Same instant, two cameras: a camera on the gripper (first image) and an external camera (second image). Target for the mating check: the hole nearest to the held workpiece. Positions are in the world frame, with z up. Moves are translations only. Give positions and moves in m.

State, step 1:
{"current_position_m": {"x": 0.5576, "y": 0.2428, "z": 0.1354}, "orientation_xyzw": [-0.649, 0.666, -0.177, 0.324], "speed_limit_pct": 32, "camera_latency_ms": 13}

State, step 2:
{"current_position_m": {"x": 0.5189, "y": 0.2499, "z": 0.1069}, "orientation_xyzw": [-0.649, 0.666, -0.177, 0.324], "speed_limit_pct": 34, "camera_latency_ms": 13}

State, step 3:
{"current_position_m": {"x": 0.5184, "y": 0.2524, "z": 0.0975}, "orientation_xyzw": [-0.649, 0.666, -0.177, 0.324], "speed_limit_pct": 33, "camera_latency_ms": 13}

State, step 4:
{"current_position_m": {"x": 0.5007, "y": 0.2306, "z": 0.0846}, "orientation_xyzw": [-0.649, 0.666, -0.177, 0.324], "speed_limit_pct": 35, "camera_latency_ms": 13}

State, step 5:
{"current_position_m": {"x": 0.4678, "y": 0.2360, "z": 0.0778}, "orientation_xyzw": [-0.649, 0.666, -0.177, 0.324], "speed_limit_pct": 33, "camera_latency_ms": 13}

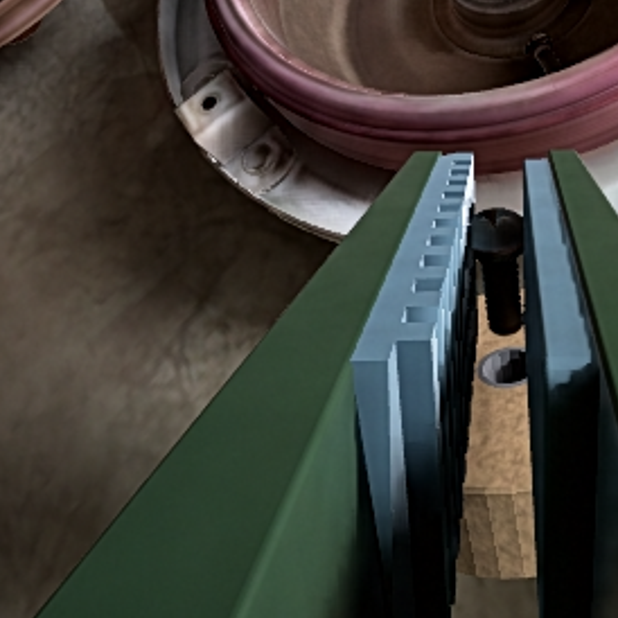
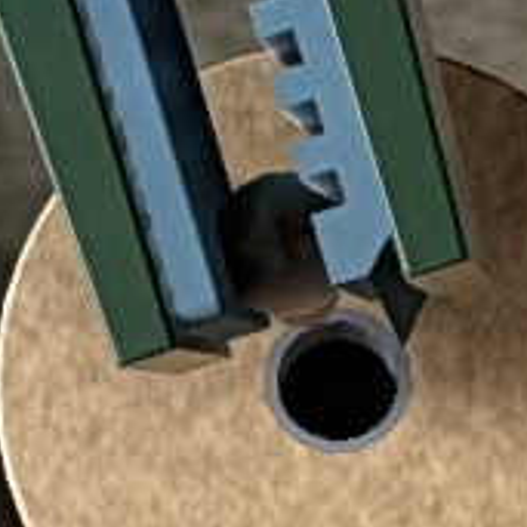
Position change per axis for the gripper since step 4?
{"x": -0.0329, "y": 0.0054, "z": -0.0068}
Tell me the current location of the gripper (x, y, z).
{"x": 0.4678, "y": 0.2360, "z": 0.0778}
